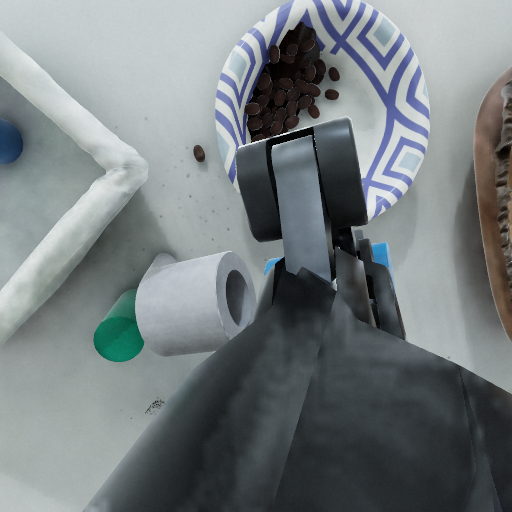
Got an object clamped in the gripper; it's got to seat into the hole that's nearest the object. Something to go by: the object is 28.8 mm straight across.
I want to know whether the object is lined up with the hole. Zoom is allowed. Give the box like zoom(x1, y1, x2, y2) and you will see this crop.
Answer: zoom(180, 160, 420, 400)
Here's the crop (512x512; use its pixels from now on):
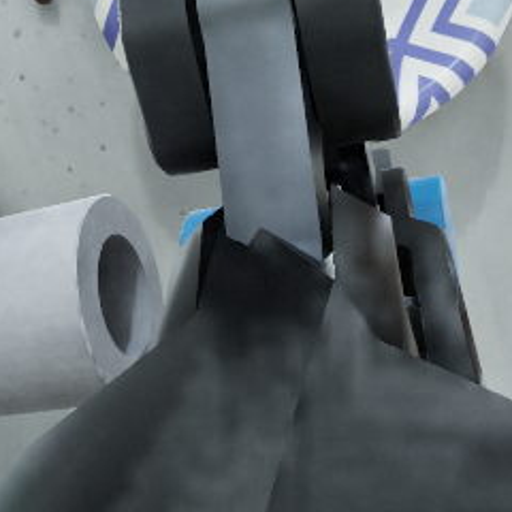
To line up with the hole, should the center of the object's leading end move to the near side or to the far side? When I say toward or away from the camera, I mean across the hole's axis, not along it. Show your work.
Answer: Leading end at [202, 265], hole at [126, 294]
Gap along the axis ≈ 20.6 mm
Pushed straight in, it lands at [129, 278]
Its miss has a component of 6.1 px to the far side
Scale that way ≈ 1.51 px/mm
Offset = 6.1 / 1.51 = 4.0 mm
Answer: near side
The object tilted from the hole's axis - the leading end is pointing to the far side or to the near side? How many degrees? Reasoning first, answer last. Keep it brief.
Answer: If it were straight, the object would be seen about 73° from end-on
It's seen about 68° from end-on
Its tail end leans 73 - 68 = 5° to the near side, so its leading end points to the far side
Answer: far side, 5 degrees
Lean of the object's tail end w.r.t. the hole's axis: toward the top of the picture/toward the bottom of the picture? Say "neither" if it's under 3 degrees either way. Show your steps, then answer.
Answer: Leading end at [202, 265]
50 mm back along its center line: [403, 243]
If it were straight, that would be at [402, 229]
The difference has a component of 13.7 px toward the bottom of the picture
At about 4.36 px/mm, that's 13.7 / 4.36 = 3.1 mm
Its tail end leans asin(3.1 / 50) = 4° that way, so its leading end points toward the top of the picture
Answer: down
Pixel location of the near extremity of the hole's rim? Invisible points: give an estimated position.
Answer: [99, 300]
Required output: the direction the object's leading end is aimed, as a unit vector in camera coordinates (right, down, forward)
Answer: [-0.90, 0.14, 0.42]
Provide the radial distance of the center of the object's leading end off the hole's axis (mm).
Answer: 5.7 mm
